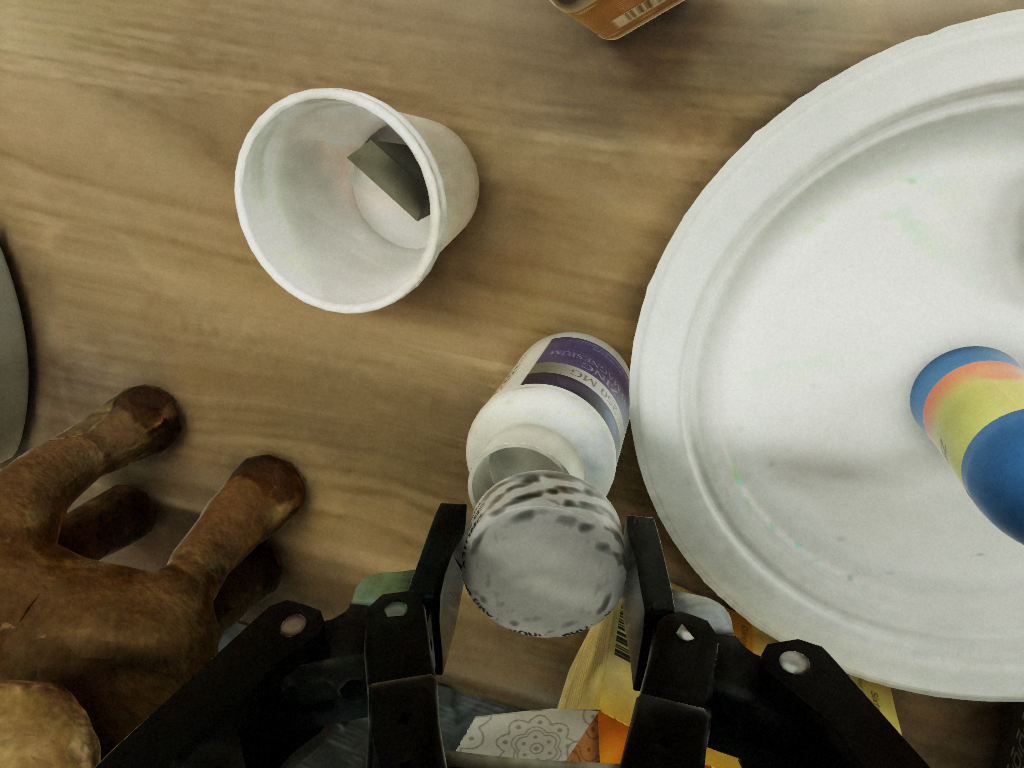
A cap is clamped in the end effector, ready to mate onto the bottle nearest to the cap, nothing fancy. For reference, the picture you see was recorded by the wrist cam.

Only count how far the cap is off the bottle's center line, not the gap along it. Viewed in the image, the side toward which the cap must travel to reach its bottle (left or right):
Left
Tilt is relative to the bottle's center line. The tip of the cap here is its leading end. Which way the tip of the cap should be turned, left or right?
It should be turned to the right.
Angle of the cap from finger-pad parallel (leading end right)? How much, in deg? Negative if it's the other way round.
+1
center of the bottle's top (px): (521, 494)
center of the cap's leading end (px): (545, 532)
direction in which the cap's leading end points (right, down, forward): [0.09, -0.38, 0.92]
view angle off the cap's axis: 34 degrees
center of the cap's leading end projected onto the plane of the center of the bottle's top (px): (555, 508)
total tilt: 10 degrees
